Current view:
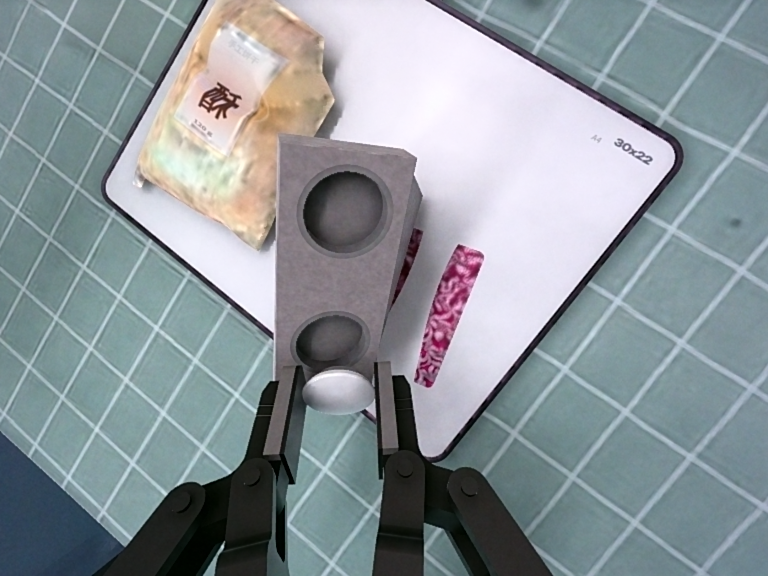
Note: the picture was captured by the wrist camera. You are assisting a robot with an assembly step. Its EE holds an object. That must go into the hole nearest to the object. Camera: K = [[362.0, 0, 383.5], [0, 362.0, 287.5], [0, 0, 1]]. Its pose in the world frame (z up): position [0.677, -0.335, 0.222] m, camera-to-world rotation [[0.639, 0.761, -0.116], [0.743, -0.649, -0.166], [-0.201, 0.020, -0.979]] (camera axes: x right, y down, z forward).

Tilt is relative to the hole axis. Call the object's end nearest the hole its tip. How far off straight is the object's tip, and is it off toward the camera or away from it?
8.5°, toward the camera

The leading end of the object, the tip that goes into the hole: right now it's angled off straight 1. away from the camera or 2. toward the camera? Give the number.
2

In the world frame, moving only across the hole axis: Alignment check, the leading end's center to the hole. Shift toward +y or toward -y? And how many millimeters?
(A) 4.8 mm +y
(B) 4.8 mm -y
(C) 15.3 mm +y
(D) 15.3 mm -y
A

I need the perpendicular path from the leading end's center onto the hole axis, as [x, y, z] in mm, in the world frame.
[-5.4, 4.8, 4.7]

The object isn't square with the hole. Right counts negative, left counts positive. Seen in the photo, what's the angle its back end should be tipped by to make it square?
-13.3°

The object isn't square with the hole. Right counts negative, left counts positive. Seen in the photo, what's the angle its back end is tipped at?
13.3°

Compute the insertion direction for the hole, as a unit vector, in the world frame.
[-0.66, 0.00, -0.75]

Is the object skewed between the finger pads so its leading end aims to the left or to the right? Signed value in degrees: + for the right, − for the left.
-0.1

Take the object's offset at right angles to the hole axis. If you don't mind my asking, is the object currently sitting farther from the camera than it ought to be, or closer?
farther
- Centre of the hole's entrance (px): [331, 344]
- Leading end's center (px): [339, 379]
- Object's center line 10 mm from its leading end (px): [338, 401]
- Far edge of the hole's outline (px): [337, 368]
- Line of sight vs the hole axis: 40.8°
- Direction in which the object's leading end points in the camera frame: [-0.05, -0.67, 0.74]
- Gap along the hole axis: 13.2 mm
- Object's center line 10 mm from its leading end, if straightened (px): [344, 398]
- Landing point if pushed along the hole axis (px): [334, 358]
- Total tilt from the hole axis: 15.7°
